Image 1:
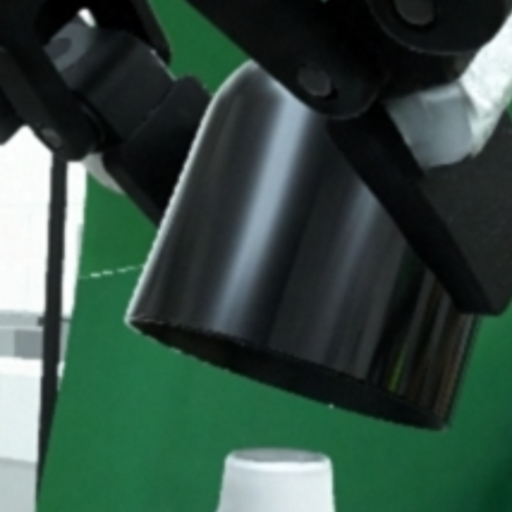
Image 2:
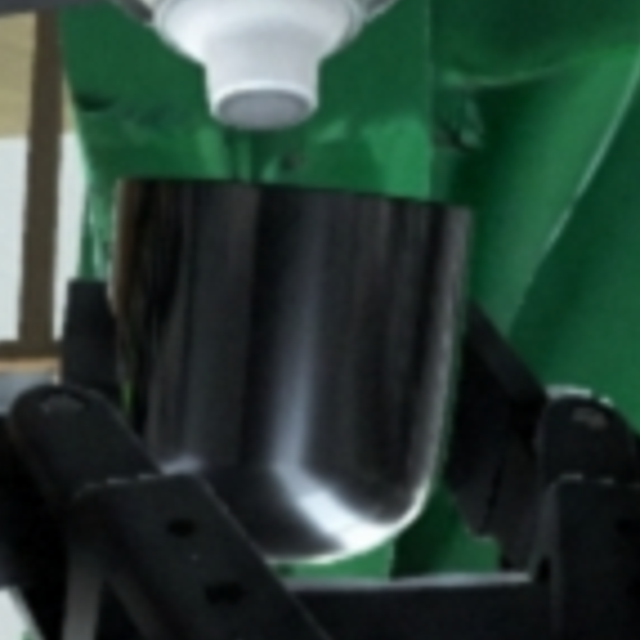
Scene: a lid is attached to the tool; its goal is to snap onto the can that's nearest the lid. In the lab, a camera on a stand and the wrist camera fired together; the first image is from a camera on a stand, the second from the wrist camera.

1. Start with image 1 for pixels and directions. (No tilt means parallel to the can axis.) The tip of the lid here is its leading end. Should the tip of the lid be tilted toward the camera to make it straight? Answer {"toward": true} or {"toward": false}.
{"toward": false}
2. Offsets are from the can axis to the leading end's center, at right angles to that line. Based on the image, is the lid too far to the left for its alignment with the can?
No
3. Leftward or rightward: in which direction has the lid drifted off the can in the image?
Rightward
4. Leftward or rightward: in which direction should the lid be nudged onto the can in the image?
Leftward
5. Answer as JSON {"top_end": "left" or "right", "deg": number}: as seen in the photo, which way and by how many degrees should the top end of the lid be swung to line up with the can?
{"top_end": "left", "deg": 16}
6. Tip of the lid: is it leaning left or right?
Left.
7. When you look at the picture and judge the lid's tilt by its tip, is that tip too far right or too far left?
The tip is too far left.
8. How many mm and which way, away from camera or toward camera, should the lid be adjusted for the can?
8.2 mm toward the camera.
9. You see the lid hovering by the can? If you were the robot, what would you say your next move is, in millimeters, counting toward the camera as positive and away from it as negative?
+8.2 mm
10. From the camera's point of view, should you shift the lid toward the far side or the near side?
The near side
